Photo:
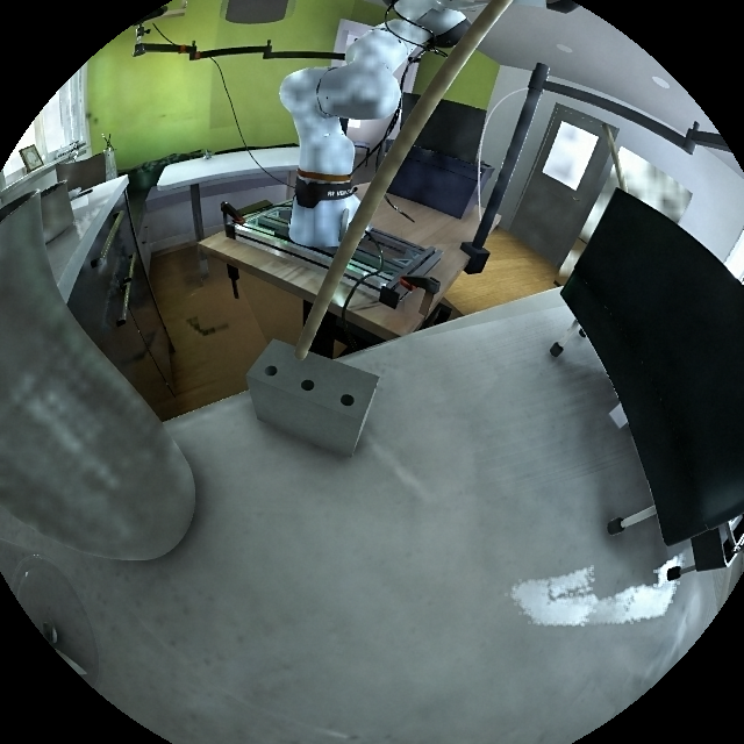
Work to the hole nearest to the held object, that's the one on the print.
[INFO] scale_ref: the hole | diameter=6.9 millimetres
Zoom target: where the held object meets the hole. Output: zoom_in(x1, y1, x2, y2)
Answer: zoom_in(230, 300, 350, 420)
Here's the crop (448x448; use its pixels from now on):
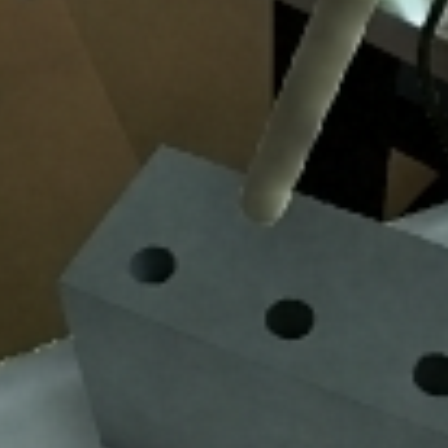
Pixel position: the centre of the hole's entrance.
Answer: [290, 318]
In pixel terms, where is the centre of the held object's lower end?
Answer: [257, 213]
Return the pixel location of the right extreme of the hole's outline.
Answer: [315, 318]
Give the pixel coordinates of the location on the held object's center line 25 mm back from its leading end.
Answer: [326, 50]
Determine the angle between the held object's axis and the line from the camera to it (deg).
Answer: 49°
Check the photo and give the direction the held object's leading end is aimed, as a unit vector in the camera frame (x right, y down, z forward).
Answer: [-0.44, 0.67, 0.60]
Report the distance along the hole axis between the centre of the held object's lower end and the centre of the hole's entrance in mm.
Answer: 20 mm
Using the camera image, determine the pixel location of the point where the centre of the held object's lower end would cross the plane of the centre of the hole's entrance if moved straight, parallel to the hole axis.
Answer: [259, 313]
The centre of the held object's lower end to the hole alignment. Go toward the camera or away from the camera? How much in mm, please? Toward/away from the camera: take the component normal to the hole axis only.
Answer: Toward, 1 mm
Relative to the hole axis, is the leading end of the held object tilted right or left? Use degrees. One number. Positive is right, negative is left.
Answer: -17
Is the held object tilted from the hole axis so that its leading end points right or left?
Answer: Left
